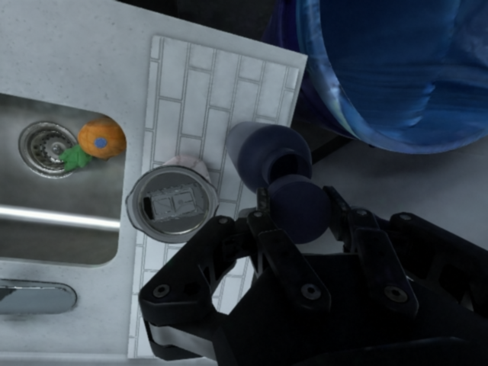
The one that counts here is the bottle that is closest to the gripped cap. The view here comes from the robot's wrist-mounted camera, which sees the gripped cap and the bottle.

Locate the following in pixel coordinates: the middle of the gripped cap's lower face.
[291, 201]
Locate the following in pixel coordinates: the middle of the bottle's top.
[290, 174]
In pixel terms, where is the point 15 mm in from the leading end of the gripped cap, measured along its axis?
[295, 208]
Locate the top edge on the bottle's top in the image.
[291, 150]
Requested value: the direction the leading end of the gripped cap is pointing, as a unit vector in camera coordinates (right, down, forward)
[0.03, -0.21, 0.98]
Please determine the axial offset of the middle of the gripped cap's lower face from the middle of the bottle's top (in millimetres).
14.5
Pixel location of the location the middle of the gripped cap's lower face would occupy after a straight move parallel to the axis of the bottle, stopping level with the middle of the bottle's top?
[285, 195]
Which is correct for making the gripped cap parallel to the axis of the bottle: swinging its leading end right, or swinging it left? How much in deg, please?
9.6 degrees left
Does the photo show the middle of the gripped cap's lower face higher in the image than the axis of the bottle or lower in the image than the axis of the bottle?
lower
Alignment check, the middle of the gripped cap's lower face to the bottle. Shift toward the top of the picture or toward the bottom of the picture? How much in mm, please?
17.6 mm up
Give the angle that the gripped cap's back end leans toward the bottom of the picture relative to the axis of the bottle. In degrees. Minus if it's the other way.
-3.5
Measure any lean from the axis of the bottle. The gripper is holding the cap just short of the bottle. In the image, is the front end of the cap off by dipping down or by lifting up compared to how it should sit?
down
